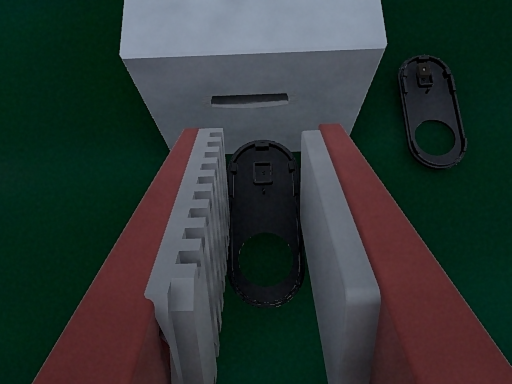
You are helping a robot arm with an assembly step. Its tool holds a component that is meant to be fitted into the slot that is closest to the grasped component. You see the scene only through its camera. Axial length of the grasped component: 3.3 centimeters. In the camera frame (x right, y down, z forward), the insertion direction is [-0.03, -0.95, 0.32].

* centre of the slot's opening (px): (249, 101)
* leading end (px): (261, 139)
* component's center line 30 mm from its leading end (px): (266, 292)
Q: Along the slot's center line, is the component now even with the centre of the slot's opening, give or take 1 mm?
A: no
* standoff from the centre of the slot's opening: 6.8 mm
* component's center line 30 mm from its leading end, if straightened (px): (267, 292)
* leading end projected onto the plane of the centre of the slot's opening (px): (260, 109)
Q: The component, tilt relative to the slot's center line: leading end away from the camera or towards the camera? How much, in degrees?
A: towards, 0.4°
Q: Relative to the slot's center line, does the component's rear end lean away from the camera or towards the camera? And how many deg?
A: away, 0.4°
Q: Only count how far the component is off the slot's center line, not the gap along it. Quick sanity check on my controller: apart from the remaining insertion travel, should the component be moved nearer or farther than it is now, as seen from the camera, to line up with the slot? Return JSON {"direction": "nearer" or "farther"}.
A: {"direction": "nearer"}
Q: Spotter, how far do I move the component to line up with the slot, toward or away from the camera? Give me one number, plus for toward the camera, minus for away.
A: +3.4 mm
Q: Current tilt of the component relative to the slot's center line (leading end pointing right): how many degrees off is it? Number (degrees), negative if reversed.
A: 0.2
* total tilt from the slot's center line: 0.4°
